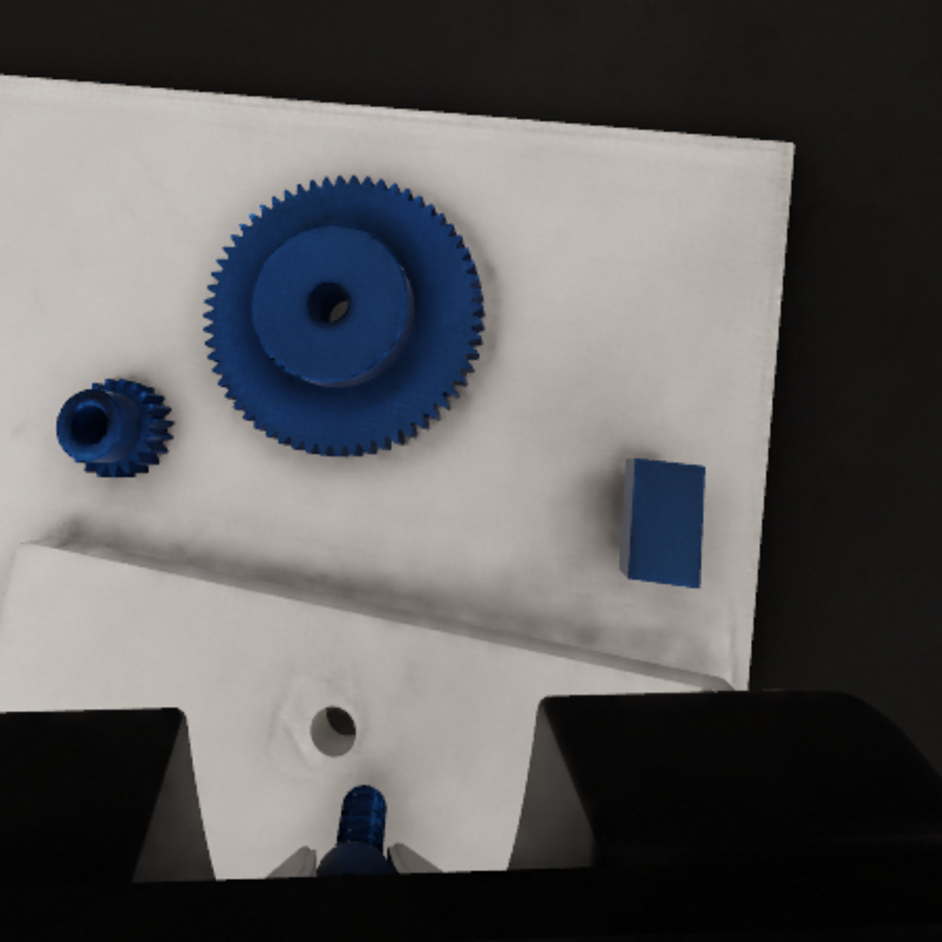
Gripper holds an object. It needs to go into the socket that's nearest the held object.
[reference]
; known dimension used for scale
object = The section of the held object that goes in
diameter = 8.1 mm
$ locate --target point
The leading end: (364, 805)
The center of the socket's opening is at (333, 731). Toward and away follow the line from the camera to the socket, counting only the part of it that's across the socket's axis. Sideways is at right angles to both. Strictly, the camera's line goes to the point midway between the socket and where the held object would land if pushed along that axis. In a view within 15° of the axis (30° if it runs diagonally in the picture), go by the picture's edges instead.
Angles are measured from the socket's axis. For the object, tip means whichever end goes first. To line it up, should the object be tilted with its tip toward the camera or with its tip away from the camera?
Tilt it 7° with its tip away from the camera.
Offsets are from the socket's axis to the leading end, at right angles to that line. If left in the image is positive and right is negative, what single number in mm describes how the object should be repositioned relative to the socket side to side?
+11.9 mm
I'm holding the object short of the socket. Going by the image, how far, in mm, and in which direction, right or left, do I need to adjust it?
11.9 mm, left
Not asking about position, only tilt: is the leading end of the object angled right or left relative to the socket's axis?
left
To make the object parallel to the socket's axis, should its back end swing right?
no
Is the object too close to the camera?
No.
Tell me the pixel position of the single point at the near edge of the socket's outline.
(345, 711)
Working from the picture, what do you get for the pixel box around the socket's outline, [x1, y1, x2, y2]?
[310, 707, 355, 756]
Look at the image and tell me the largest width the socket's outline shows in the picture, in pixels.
50 px
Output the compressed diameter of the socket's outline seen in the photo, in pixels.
44 px
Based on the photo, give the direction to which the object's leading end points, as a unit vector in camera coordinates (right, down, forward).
[0.07, 0.00, 1.00]
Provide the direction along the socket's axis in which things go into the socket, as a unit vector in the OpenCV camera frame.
[0.18, 0.20, 0.96]
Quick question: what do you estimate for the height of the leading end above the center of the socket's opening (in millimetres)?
4.6 mm
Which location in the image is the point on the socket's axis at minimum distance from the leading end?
(327, 738)
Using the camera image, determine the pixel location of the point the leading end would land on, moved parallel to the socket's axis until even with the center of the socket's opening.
(369, 796)
